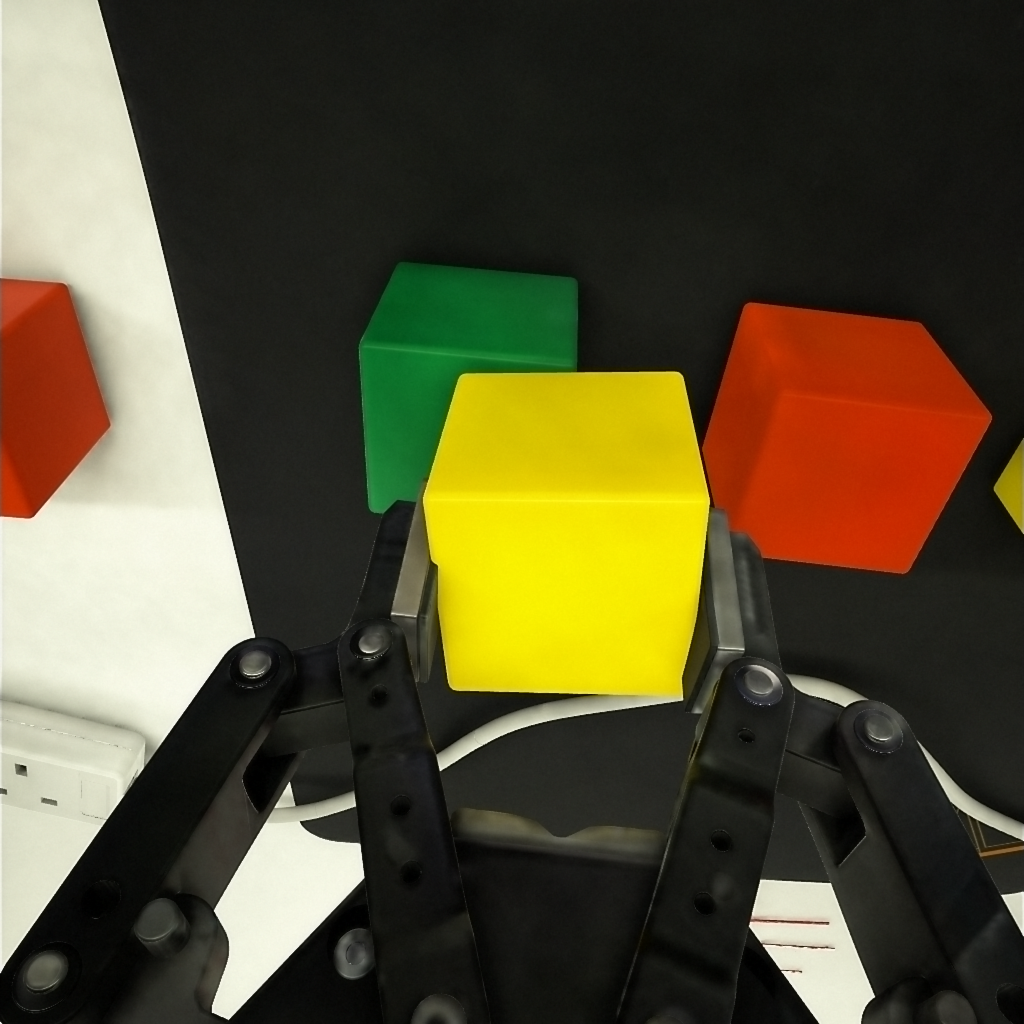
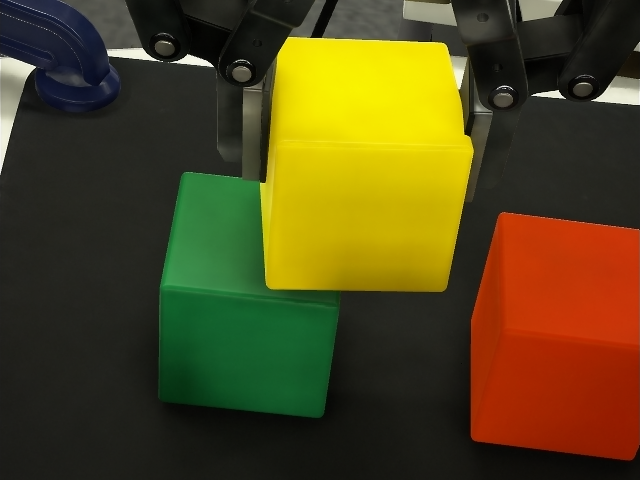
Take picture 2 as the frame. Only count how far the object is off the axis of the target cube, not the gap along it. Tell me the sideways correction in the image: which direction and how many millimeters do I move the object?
Left, 26 mm

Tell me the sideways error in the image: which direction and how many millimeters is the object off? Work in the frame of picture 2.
Right, 26 mm

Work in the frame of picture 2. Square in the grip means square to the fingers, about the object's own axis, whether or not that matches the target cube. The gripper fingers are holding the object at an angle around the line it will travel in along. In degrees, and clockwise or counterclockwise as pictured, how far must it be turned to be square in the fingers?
7 degrees, clockwise

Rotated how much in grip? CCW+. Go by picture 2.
+7°

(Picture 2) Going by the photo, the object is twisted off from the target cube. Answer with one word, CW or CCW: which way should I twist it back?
CW

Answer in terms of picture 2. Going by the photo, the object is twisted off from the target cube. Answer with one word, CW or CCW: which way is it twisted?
CCW

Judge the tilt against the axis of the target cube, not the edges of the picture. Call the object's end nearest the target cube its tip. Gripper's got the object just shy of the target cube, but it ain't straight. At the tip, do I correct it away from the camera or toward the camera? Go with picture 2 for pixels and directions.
Away

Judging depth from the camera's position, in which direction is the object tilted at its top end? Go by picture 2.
Away from the camera's position

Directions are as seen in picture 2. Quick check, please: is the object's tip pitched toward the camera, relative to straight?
Yes
